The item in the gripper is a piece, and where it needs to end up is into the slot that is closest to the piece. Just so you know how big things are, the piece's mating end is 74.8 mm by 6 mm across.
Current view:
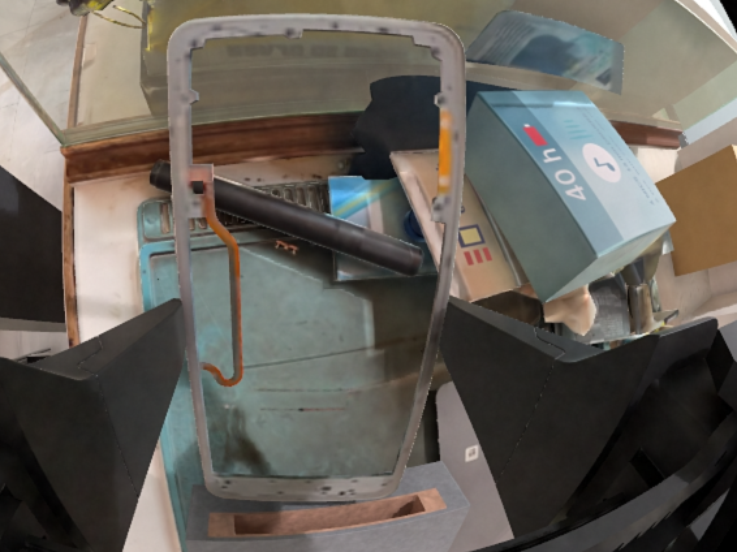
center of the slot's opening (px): [332, 518]
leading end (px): [302, 496]
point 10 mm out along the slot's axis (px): [334, 503]

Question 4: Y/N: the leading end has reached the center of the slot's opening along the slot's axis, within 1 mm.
no
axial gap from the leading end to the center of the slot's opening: 10.4 mm
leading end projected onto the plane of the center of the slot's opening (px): [300, 511]

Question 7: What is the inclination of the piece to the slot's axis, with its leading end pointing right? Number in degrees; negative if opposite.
-0.6

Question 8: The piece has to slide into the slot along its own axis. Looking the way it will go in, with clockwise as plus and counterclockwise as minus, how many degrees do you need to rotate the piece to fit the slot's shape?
-6.9°

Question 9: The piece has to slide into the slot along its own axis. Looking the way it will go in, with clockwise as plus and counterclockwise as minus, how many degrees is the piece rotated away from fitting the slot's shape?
+6.9°

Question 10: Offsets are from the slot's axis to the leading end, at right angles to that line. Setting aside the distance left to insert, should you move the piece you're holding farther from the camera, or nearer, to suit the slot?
Nearer

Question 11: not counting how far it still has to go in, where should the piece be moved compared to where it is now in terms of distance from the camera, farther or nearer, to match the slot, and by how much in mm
nearer, 2.1 mm

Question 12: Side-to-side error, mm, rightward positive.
-13.2 mm

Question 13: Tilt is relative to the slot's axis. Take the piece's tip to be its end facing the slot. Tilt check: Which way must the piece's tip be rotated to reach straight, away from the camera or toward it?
The tip must be rotated 5.2° toward the camera.

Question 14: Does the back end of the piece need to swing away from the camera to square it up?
Yes
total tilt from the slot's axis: 5.2 degrees
